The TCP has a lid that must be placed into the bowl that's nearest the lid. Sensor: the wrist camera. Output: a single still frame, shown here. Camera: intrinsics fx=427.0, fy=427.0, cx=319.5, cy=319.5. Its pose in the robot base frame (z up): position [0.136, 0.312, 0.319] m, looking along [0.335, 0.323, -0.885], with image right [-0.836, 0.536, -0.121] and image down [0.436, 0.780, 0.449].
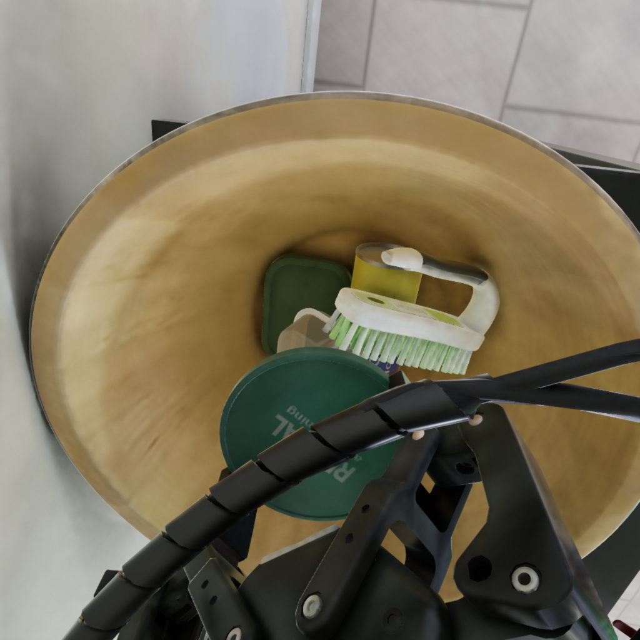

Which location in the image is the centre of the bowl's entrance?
[329, 437]

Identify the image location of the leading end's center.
[317, 434]

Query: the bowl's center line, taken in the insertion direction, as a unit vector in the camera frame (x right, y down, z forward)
[0.12, -0.45, 0.89]

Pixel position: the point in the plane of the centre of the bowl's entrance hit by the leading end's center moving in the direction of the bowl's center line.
[322, 407]

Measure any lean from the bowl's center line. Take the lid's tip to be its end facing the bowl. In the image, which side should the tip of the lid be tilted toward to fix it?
Right

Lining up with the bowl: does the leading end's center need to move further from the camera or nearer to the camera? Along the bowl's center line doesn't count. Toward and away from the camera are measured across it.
Further

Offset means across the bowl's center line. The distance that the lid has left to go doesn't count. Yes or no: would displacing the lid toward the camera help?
No

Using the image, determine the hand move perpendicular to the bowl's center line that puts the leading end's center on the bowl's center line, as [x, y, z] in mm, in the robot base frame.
[7.4, 18.1, 0.0]

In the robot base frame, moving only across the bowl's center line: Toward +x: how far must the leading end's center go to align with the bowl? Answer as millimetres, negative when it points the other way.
7.4

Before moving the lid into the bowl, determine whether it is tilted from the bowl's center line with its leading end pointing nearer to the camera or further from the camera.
Further

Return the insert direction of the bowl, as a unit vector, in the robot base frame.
[0.00, 0.00, -1.00]

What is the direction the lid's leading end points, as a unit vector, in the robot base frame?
[0.10, 0.08, -0.99]

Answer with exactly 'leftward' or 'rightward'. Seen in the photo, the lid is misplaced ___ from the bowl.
leftward

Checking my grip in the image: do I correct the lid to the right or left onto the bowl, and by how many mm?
Right, 5.8 mm

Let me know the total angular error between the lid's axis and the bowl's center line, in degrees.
7°
